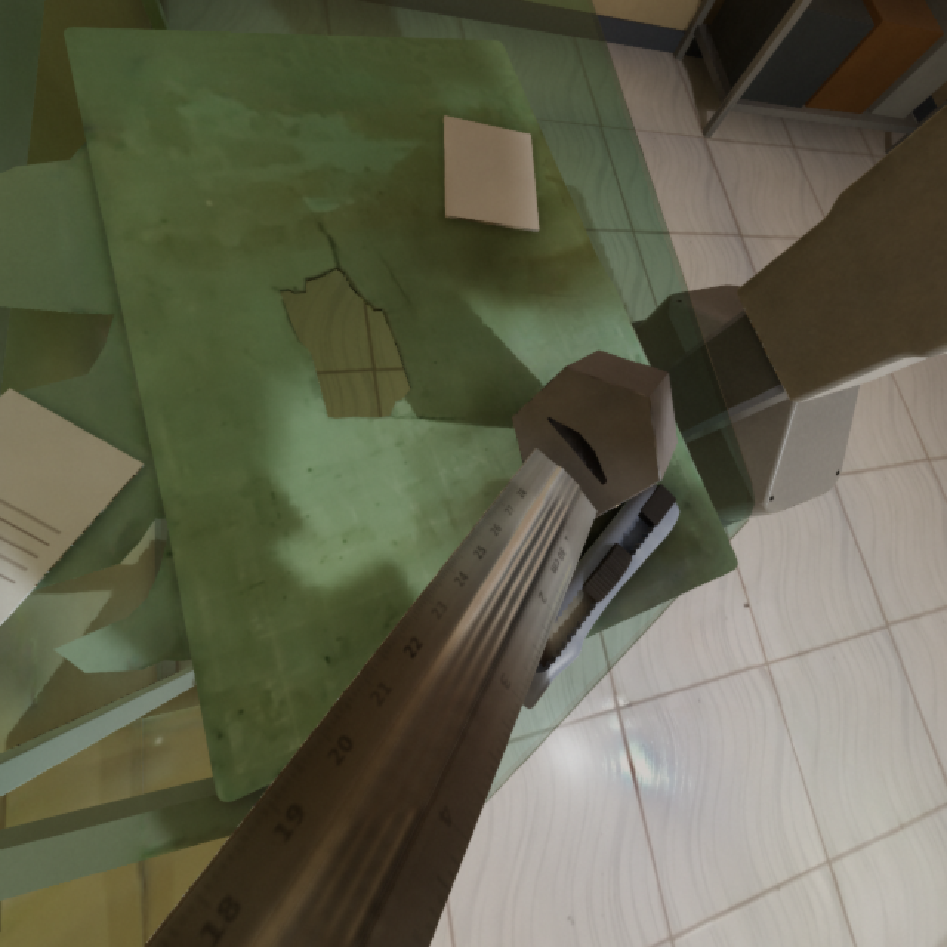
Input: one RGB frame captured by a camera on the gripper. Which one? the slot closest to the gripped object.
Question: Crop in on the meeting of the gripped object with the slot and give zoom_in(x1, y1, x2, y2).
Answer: zoom_in(270, 380, 740, 850)
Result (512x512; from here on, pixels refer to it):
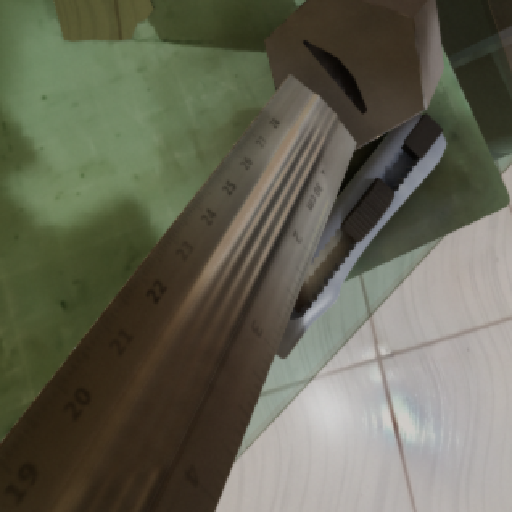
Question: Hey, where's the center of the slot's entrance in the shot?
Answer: (339, 72)
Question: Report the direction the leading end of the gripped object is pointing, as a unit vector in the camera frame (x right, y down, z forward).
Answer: [0.44, -0.46, 0.77]
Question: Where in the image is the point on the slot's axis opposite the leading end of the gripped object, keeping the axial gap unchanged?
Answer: (312, 100)
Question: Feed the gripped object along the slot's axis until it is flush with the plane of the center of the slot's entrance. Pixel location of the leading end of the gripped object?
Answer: (350, 79)
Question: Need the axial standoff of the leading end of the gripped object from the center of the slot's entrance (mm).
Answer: 27.6 mm
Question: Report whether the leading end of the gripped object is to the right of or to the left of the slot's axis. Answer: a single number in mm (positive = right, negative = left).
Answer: 4.6
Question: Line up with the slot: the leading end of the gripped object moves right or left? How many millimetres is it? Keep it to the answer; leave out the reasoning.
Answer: left, 4.6 mm
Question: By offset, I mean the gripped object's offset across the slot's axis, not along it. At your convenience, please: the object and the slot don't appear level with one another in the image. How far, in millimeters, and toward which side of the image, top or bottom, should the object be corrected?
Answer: Toward the top, 1.5 mm
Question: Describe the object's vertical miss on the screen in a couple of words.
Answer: Too far down
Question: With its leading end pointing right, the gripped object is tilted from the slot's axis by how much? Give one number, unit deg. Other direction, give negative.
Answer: -5
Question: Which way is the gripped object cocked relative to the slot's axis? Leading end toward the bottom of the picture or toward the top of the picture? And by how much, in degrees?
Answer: up, 4°
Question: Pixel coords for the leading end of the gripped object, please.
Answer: (325, 107)
